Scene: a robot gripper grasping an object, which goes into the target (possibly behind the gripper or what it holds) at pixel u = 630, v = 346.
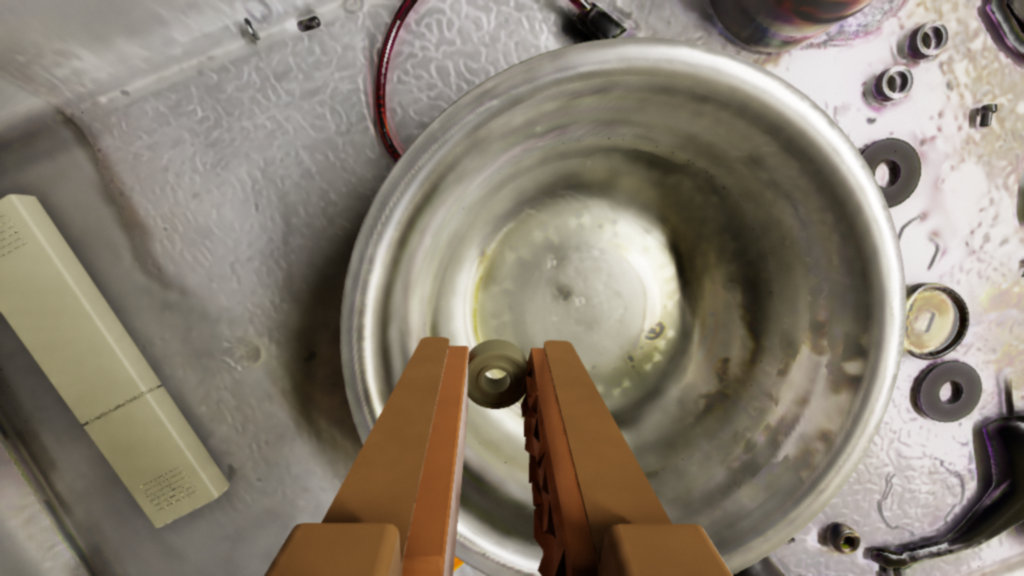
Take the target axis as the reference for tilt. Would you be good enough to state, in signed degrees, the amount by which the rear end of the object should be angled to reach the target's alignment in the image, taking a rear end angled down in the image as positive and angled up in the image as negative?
-13°
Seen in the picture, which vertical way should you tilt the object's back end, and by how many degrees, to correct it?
Up, 13°
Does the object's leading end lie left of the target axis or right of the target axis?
left
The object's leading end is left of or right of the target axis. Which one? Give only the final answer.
left
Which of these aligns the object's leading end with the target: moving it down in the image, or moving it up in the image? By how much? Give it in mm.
down, 6 mm
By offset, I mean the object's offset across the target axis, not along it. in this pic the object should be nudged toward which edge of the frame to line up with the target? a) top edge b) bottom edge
b
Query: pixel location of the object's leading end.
(495, 367)
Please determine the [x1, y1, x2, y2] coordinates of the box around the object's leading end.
[464, 339, 527, 394]
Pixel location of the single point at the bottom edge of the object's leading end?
(496, 394)
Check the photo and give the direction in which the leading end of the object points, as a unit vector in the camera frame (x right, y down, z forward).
[-0.04, -0.35, 0.94]
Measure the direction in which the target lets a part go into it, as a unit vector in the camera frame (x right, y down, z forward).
[-0.04, -0.13, 0.99]
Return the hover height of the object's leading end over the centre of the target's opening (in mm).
34 mm
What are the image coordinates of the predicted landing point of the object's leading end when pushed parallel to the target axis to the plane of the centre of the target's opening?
(495, 321)
